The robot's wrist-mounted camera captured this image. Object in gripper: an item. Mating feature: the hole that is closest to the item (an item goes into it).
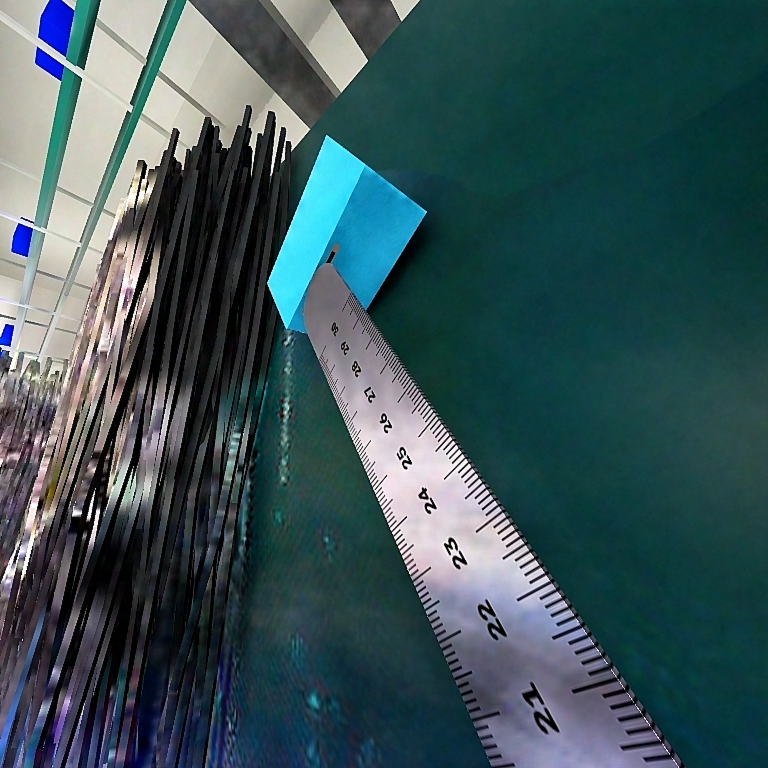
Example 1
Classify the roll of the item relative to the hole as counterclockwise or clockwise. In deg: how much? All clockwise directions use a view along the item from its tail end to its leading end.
3° counterclockwise
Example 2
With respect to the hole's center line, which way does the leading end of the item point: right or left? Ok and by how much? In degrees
1° right
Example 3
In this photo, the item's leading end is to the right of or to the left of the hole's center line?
Left
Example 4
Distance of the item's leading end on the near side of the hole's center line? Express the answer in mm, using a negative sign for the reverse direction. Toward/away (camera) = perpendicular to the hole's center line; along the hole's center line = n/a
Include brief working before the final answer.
Leading end at (310, 283), hole at (319, 281)
Gap along the axis ≈ 8.1 mm
Pushed straight in, it lands at (304, 273)
Its miss has a component of 14.4 px to the near side
Scale that way ≈ 2.2 px/mm
Offset = 14.4 / 2.2 = 6.5 mm
=> 6.5
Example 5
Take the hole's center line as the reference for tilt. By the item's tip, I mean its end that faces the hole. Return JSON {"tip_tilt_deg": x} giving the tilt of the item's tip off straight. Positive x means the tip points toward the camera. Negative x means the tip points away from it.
{"tip_tilt_deg": -5}
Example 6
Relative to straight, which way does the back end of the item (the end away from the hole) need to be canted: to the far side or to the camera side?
Far side
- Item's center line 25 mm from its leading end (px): (329, 317)
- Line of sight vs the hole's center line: 34°
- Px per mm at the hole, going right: 2.4
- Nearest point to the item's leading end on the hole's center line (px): (325, 291)
